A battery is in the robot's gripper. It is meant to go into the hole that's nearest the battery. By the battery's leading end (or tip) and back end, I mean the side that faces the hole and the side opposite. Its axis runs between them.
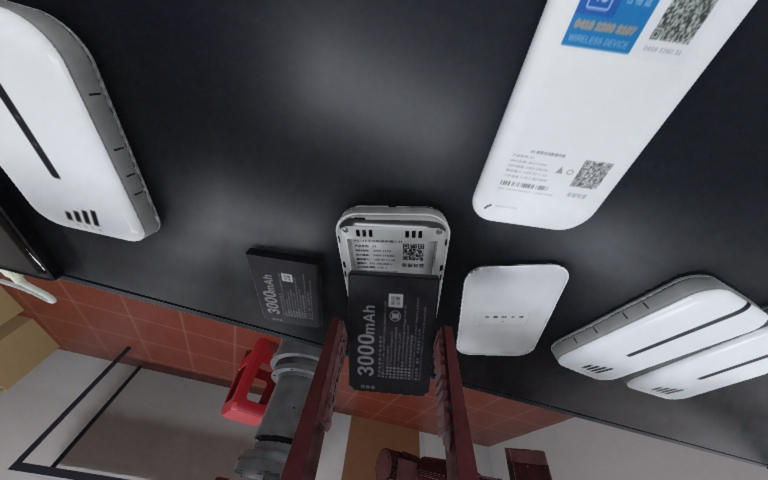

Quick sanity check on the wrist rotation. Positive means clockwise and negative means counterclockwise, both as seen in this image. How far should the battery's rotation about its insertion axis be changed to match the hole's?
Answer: -2.0°
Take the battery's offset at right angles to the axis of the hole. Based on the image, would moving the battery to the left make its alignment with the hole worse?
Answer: No
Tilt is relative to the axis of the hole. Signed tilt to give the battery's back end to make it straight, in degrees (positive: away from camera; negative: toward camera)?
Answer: +23.2°
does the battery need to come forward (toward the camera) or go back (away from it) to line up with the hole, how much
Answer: forward, 11.1 mm
